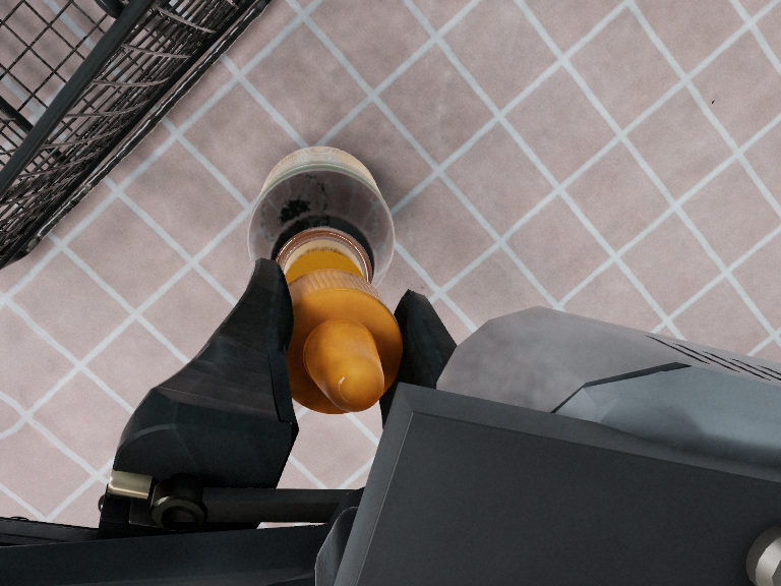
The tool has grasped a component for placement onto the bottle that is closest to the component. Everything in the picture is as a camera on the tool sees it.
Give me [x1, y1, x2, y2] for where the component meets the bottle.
[160, 170, 440, 450]
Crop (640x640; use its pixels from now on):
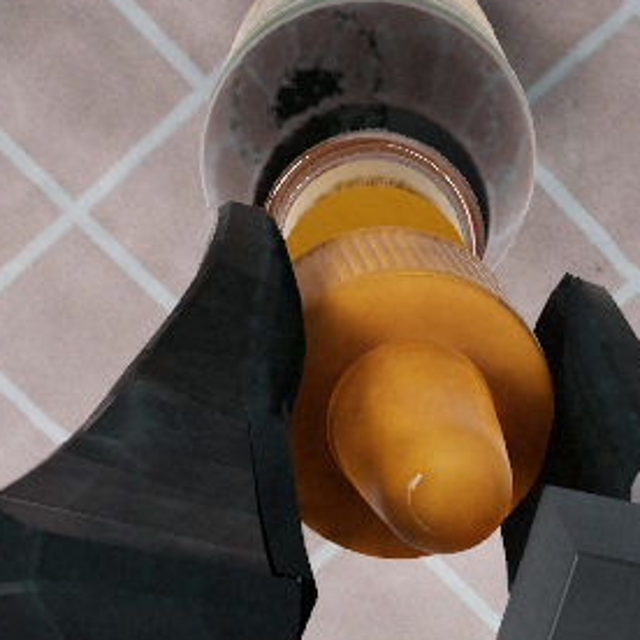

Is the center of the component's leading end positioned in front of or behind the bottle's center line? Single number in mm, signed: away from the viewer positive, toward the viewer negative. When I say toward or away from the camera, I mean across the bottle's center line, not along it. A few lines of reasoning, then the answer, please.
Leading end at (383, 369), bottle at (373, 281)
Gap along the axis ≈ 39.5 mm
Pushed straight on, it lands at (378, 268)
Its miss has a component of 12.6 px toward the viewer
Scale that way ≈ 7.39 px/mm
Offset = 12.6 / 7.39 = 1.7 mm
Answer: -1.7

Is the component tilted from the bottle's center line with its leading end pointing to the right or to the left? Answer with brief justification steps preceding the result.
Leading end at (383, 369)
30 mm back along its center line: (424, 450)
If it were straight, that would be at (388, 476)
The difference has a component of 36.4 px to the right
At about 10.79 px/mm, that's 36.4 / 10.79 = 3.4 mm
Its tail end leans asin(3.4 / 30) = 7° that way, so its leading end points to the left
Answer: Left

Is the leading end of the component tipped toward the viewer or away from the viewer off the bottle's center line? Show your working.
Leading end at (383, 369)
30 mm back along its center line: (424, 450)
If it were straight, that would be at (388, 476)
The difference has a component of 23.1 px toward the viewer
At about 10.03 px/mm, that's 23.1 / 10.03 = 2.3 mm
Its tail end leans asin(2.3 / 30) = 4° that way, so its leading end points away from the viewer
Answer: Away
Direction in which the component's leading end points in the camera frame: [-0.20, -0.20, 0.96]
